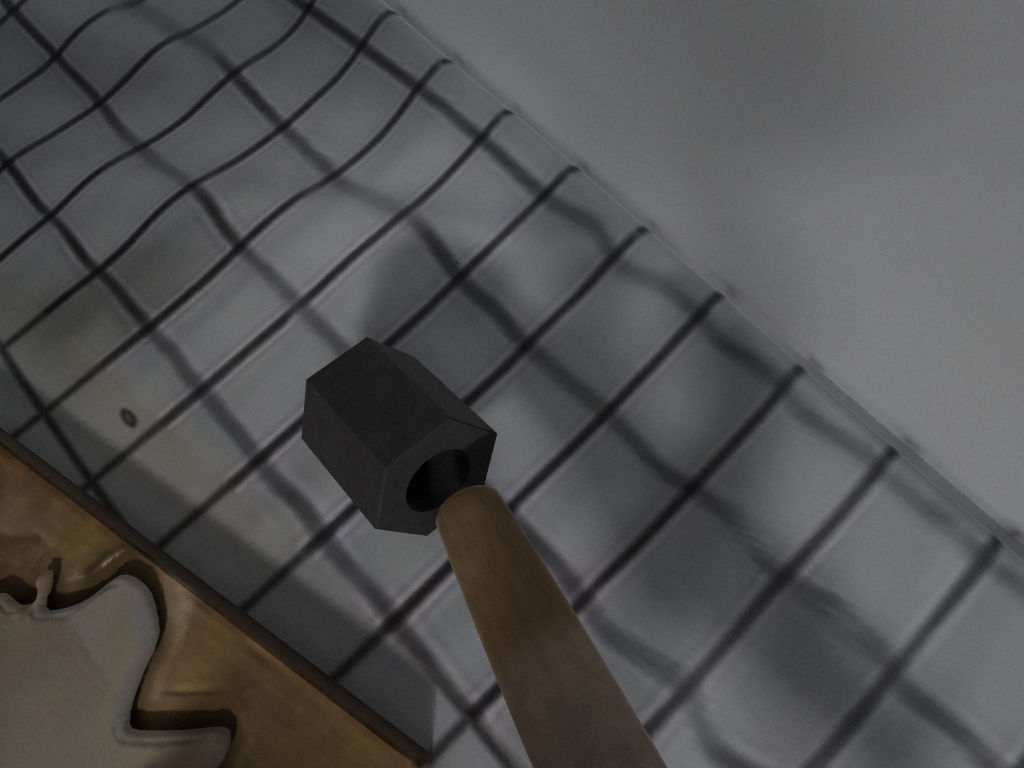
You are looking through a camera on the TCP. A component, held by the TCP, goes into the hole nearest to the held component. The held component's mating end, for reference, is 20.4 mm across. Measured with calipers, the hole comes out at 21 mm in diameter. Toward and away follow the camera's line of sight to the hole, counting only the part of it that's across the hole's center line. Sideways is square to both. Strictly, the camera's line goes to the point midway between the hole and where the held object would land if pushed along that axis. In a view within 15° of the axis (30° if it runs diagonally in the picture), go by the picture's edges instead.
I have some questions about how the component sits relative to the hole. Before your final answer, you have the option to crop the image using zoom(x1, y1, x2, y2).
zoom(380, 360, 770, 750)
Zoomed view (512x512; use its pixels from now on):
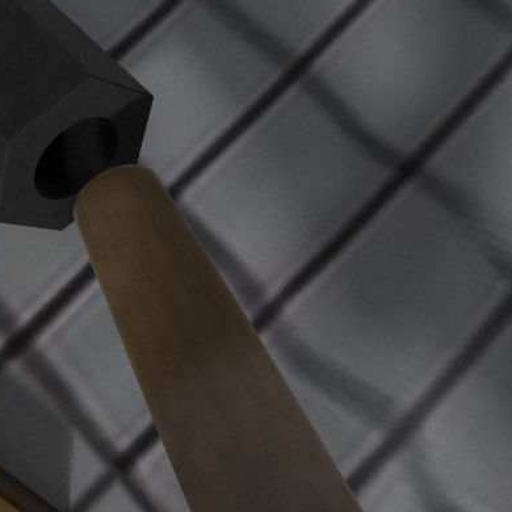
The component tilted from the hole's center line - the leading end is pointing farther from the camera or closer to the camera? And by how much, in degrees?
closer, 2 deg
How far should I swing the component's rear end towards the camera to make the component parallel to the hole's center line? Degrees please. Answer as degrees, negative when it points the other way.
+2
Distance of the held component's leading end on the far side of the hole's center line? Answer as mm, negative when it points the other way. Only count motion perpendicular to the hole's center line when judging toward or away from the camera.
-2.3
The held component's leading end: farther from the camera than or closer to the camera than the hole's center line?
closer
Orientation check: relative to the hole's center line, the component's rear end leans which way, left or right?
left
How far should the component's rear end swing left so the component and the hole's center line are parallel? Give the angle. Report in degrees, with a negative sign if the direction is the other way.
-15
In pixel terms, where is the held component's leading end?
x=110, y=184
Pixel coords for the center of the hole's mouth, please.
x=77, y=158
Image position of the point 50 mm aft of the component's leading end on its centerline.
x=225, y=415
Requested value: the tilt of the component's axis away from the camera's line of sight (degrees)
61 deg
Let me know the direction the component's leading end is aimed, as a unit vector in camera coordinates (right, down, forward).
[-0.43, -0.70, 0.57]
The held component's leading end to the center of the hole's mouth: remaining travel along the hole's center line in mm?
11.7 mm
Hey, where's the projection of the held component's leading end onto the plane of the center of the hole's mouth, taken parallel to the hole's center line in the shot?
x=77, y=150
